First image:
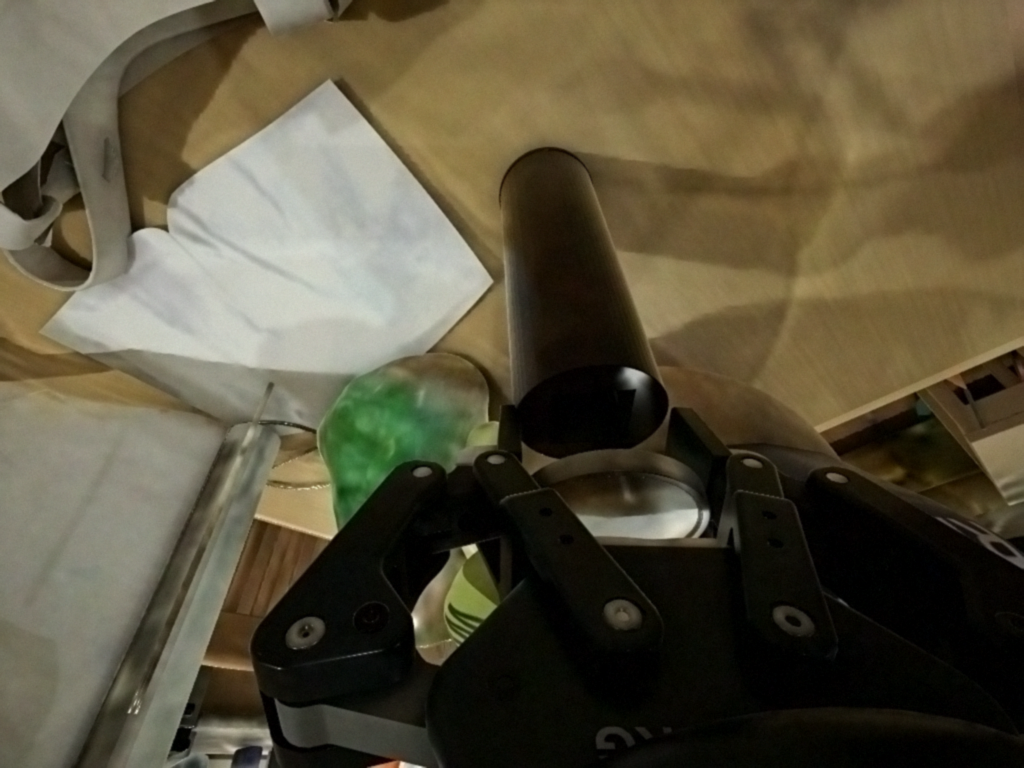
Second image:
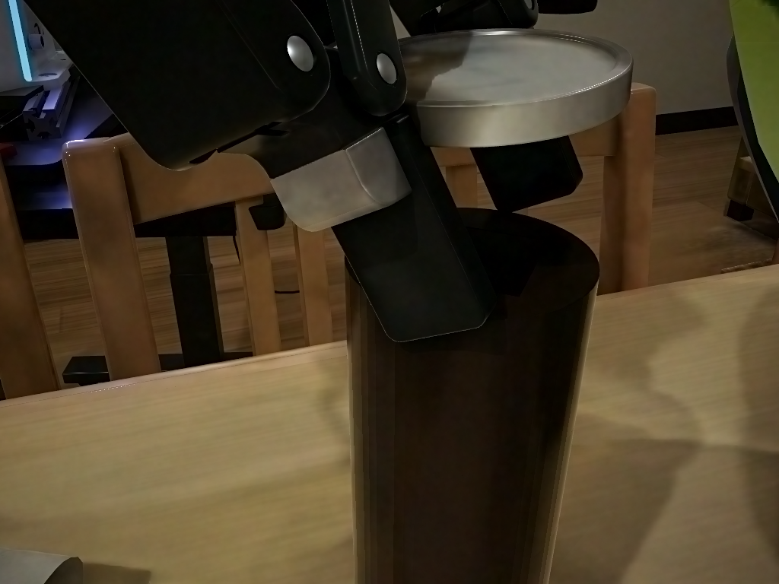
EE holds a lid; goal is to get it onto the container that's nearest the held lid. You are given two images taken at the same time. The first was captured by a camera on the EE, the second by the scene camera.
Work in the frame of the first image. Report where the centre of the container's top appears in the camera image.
(590, 418)
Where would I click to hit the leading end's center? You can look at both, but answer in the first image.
(607, 504)
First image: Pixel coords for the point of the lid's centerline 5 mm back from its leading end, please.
(609, 519)
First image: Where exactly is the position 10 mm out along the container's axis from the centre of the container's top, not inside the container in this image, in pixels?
(595, 441)
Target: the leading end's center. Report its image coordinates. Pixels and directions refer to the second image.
(476, 97)
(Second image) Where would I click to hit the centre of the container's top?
(470, 254)
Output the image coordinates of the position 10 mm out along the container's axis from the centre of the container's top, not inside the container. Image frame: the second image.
(473, 211)
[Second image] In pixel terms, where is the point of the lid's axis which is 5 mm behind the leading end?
(475, 70)
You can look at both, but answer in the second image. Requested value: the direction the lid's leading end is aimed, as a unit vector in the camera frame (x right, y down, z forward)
[0.07, 0.85, 0.52]
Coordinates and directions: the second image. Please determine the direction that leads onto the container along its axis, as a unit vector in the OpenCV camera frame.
[0.00, 0.88, 0.48]
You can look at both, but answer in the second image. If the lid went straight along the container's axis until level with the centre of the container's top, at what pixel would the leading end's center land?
(466, 254)
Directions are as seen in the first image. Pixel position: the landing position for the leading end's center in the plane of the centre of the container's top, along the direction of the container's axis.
(589, 417)
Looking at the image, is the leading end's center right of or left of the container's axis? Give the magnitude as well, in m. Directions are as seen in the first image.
0.000 m
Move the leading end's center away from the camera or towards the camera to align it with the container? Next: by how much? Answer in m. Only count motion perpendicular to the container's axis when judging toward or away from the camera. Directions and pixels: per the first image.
away, 0.001 m
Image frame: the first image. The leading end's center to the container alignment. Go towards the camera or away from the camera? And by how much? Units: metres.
away, 0.001 m
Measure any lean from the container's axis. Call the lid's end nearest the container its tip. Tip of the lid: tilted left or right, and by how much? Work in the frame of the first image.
Right by 3°
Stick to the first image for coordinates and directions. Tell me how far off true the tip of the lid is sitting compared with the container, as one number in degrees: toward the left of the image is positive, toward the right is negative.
-3°
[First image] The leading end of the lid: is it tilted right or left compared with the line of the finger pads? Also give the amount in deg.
right, 1°
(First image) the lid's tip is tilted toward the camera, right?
no
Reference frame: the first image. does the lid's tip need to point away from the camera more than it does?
no
